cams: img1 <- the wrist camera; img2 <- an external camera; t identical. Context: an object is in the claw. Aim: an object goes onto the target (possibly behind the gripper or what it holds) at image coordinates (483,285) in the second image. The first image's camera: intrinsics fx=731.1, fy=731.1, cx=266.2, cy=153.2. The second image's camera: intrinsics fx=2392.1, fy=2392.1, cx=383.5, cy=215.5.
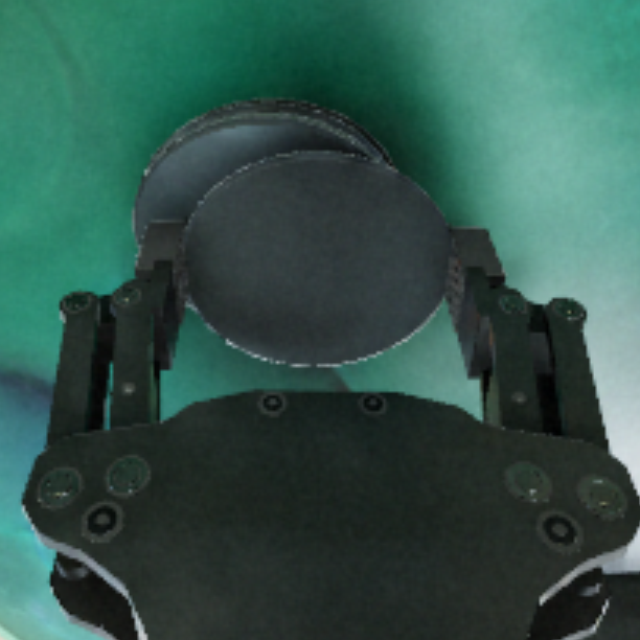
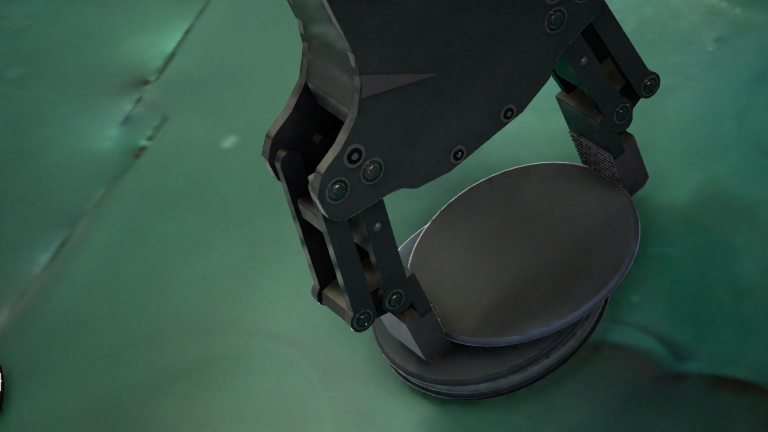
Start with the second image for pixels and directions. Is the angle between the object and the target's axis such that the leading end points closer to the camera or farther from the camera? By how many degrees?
closer, 1°

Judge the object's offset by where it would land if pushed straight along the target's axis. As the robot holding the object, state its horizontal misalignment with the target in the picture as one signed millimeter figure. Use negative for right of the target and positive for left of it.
-12.9 mm

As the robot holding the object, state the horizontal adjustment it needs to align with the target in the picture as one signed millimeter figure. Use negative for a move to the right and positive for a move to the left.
+12.9 mm
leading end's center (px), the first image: (315, 264)
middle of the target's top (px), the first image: (265, 236)
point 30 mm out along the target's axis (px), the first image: (259, 331)
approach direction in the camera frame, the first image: [0.04, -0.55, 0.83]
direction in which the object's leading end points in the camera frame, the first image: [0.03, -0.53, 0.85]
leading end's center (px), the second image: (523, 255)
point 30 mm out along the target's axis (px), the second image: (446, 209)
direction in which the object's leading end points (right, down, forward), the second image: [0.35, 0.67, 0.65]
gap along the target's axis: 4.1 mm
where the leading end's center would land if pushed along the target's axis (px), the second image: (528, 265)
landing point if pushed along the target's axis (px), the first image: (315, 252)

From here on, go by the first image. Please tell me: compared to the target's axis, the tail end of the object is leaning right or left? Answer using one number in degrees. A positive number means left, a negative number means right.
0

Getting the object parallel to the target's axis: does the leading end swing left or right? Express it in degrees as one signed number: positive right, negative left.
0
